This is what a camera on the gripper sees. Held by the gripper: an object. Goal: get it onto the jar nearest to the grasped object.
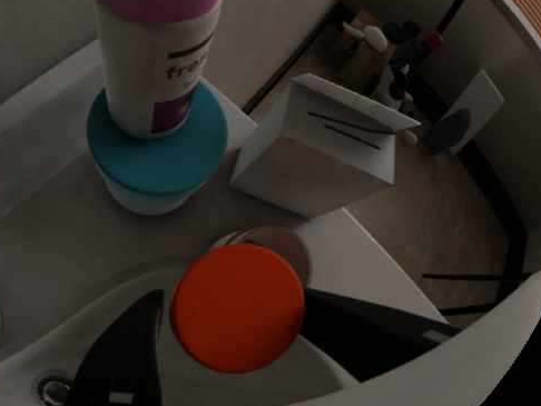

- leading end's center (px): (231, 310)
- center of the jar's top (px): (271, 272)
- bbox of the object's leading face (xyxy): [169, 252, 289, 369]
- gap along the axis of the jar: 16.3 mm
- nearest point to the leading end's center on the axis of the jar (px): (285, 271)
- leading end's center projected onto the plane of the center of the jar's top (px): (221, 306)
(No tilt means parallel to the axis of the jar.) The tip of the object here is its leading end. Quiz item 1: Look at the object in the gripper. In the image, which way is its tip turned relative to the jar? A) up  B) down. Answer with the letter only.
B
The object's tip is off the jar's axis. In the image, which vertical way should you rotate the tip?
Up
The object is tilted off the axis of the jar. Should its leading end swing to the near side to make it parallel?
yes
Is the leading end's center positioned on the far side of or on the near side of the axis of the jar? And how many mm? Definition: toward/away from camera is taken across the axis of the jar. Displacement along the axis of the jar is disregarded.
22.2 mm to the near side
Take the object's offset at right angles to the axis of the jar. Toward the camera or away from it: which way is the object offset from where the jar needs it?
Toward
